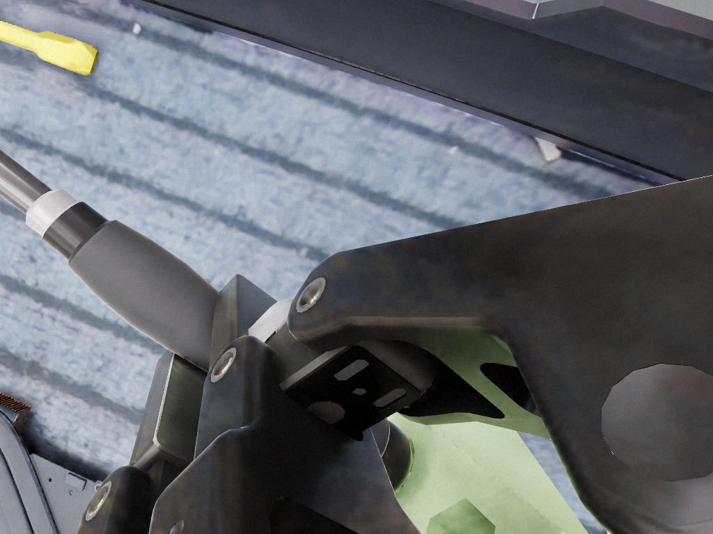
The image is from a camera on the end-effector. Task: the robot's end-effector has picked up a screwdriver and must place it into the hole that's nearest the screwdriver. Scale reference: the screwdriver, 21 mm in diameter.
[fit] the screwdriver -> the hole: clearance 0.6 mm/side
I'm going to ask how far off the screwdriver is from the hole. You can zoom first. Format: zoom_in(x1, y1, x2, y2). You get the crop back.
zoom_in(350, 374, 510, 534)
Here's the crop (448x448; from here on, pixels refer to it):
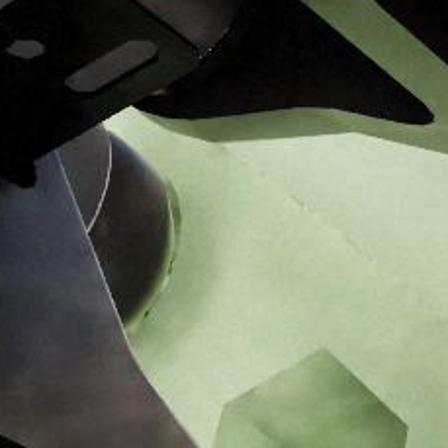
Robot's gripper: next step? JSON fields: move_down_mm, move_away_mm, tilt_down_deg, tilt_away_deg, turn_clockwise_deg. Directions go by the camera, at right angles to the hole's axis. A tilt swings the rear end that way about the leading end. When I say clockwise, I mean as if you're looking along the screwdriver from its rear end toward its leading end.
{"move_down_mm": 0.2, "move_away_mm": 7.7, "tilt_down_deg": 0, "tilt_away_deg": -3, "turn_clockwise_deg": 0}
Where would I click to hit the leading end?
[126, 276]
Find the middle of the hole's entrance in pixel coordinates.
[101, 260]
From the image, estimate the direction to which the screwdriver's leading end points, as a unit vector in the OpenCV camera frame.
[0.71, 0.65, 0.27]
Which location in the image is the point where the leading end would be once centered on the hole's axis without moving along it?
[88, 250]
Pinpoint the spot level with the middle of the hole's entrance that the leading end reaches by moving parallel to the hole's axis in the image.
[139, 286]
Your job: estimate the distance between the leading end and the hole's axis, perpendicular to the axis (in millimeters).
8 mm
